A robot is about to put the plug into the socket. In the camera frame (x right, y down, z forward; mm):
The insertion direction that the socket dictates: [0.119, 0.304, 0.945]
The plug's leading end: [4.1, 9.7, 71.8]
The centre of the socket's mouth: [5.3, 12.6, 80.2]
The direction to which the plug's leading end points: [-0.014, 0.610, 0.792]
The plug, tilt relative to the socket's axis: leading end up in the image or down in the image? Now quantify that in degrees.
19.8 degrees down

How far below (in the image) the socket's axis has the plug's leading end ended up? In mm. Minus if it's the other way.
-0.1

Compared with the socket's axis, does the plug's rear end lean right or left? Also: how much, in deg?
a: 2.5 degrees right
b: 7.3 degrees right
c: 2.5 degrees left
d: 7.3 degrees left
b
